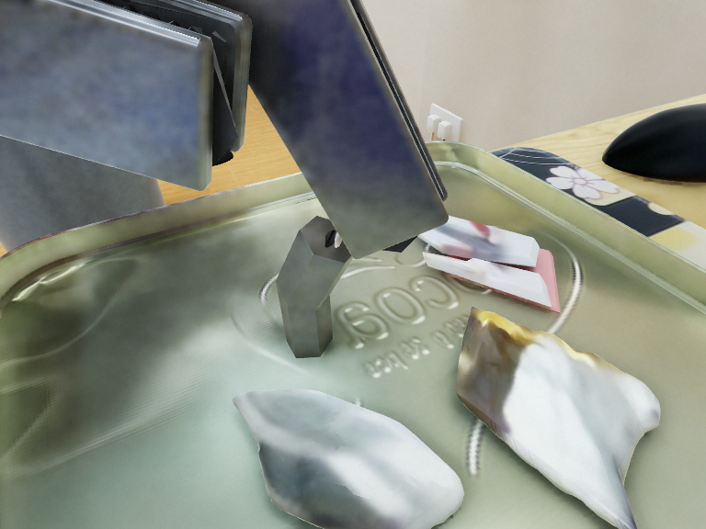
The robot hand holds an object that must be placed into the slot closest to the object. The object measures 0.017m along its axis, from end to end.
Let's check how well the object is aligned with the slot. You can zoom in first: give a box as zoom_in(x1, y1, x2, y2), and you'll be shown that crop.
zoom_in(280, 200, 380, 300)
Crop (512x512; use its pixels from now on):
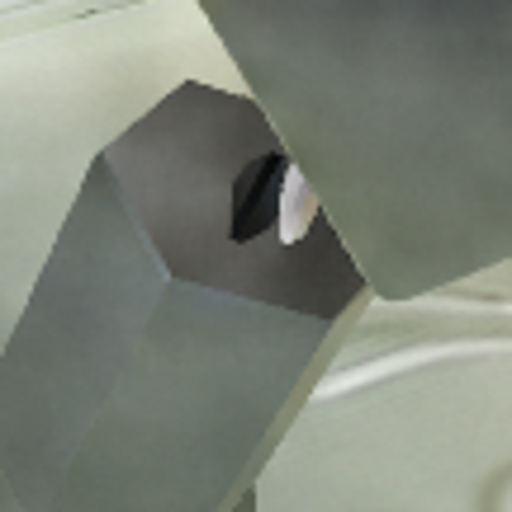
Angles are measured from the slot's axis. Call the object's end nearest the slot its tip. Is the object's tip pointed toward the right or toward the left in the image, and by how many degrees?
Toward the right, 8.4°
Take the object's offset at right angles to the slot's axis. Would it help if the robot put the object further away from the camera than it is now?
Yes
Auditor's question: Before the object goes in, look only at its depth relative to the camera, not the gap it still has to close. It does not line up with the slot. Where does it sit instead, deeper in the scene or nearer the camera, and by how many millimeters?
Nearer the camera, 1 mm
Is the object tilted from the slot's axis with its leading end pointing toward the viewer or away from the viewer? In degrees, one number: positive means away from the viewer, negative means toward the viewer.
-5.7
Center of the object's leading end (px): [292, 219]
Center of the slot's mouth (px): [257, 196]
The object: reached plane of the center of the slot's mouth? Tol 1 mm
Yes
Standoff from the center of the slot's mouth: 1 mm
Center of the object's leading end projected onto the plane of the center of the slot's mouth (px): [287, 227]
